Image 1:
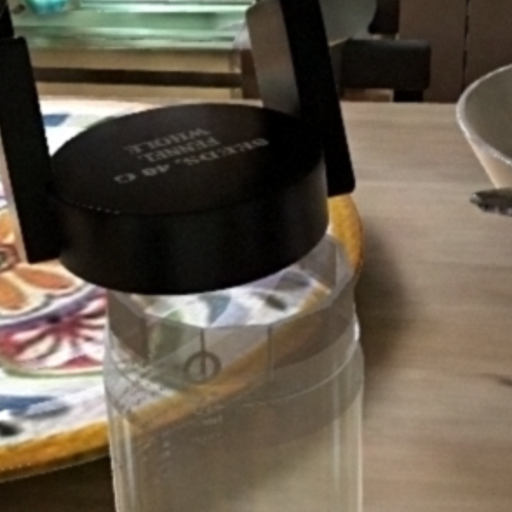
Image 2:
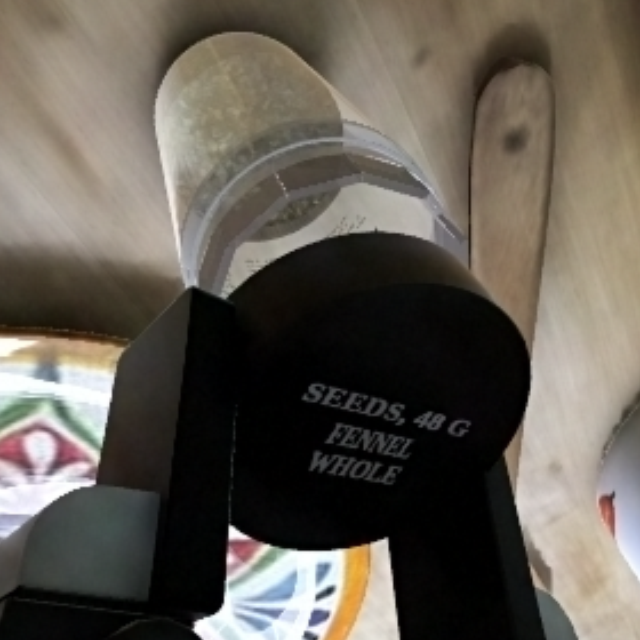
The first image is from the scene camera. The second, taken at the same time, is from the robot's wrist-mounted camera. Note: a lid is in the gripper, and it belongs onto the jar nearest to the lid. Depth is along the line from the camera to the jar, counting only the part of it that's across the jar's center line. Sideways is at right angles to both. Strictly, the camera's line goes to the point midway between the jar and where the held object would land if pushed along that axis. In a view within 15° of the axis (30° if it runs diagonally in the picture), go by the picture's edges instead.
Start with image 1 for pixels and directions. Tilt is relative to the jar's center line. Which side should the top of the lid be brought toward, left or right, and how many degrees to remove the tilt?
Right, 3°
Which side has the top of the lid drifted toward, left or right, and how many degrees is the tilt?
Left, 3°
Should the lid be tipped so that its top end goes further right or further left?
right
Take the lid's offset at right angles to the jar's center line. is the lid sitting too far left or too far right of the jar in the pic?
too far left
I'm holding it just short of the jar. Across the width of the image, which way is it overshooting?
To the left.
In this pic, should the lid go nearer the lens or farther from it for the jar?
Nearer
